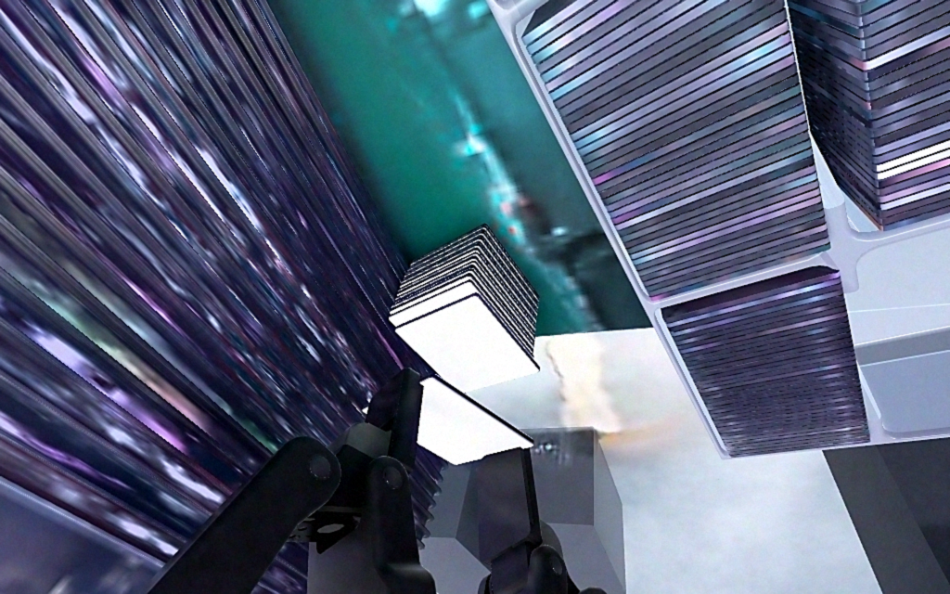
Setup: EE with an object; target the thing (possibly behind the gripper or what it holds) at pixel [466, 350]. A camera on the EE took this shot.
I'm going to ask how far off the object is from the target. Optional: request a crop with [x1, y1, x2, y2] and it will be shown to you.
[340, 220, 620, 500]
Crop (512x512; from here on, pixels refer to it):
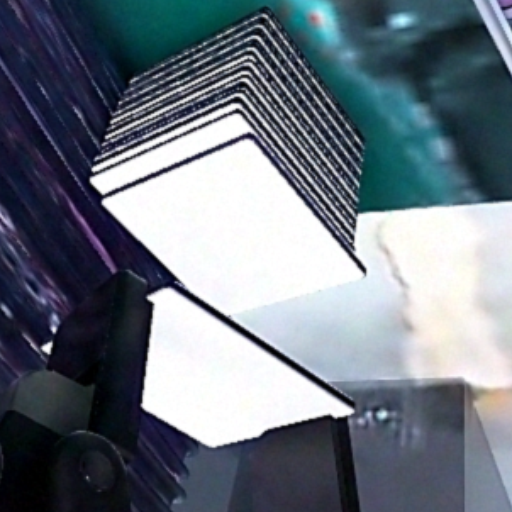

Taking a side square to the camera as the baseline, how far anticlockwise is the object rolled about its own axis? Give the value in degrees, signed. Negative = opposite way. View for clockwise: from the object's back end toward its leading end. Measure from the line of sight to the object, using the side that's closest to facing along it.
-32

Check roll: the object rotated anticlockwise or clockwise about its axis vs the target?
Anticlockwise

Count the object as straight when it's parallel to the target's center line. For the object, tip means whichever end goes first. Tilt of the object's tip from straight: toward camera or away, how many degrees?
Toward, 6°

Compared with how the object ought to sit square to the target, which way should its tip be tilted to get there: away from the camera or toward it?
Away from the camera

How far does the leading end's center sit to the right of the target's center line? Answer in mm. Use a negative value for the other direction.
0

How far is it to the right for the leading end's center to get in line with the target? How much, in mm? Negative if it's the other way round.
0

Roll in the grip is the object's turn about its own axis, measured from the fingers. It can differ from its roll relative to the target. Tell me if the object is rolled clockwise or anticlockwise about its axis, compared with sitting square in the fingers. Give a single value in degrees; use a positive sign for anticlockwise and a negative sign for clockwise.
0
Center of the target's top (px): [232, 239]
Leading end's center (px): [195, 369]
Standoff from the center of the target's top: 36 mm
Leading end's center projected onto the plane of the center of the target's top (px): [233, 239]
